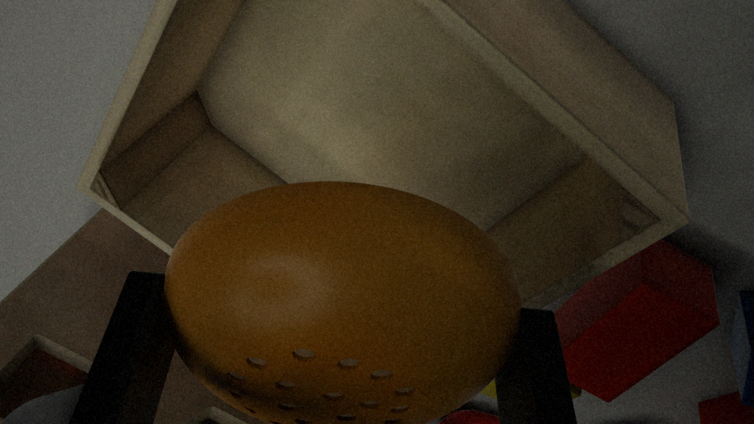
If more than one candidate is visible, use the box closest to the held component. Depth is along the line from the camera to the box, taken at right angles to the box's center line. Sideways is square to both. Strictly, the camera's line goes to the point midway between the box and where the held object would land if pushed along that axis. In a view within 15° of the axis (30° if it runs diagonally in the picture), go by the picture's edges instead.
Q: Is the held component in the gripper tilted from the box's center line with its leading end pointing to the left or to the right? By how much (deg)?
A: left, 17°
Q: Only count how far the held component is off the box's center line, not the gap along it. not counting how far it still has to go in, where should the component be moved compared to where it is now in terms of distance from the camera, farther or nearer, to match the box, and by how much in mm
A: farther, 17 mm
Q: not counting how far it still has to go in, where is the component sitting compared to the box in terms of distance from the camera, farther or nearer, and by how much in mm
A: nearer, 17 mm
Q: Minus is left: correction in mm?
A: -16 mm
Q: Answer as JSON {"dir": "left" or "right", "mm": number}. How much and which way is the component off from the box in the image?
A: {"dir": "right", "mm": 16}
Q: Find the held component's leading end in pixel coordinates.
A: [343, 306]
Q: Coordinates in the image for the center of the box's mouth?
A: [326, 201]
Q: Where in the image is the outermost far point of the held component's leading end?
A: [293, 383]
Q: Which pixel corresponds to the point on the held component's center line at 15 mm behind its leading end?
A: [337, 370]
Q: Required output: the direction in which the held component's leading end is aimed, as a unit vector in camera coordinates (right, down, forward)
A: [0.04, -0.71, 0.70]
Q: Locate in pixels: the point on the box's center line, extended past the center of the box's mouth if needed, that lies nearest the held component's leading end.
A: [257, 314]
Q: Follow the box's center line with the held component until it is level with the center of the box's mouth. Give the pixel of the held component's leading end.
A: [399, 187]
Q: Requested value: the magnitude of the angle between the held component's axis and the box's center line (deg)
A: 17°
